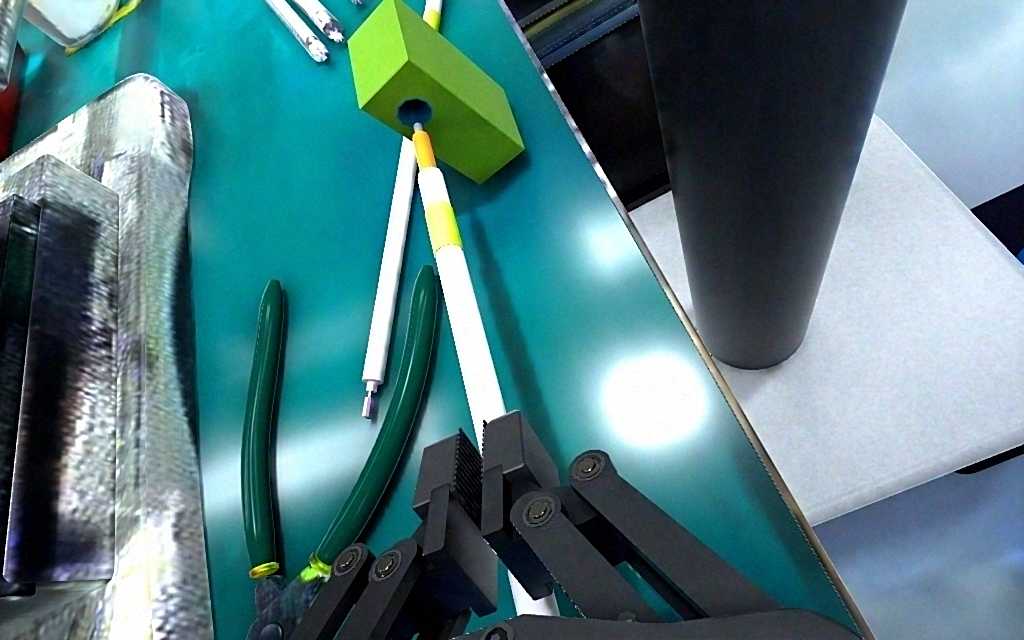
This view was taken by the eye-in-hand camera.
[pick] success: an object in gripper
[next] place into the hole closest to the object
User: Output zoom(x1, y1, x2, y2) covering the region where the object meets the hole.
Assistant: zoom(370, 70, 470, 170)
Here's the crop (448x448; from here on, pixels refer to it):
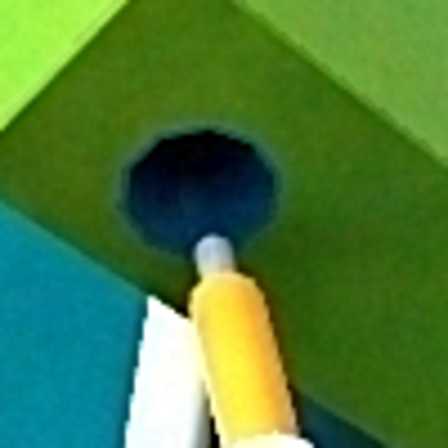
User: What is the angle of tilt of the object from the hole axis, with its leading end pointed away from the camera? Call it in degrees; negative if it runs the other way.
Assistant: 6
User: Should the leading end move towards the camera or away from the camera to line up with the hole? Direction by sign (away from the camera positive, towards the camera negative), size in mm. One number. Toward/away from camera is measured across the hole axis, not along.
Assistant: -4
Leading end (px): [212, 248]
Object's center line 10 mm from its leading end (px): [233, 334]
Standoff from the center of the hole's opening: 1 mm
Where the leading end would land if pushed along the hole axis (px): [209, 234]
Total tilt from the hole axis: 6°
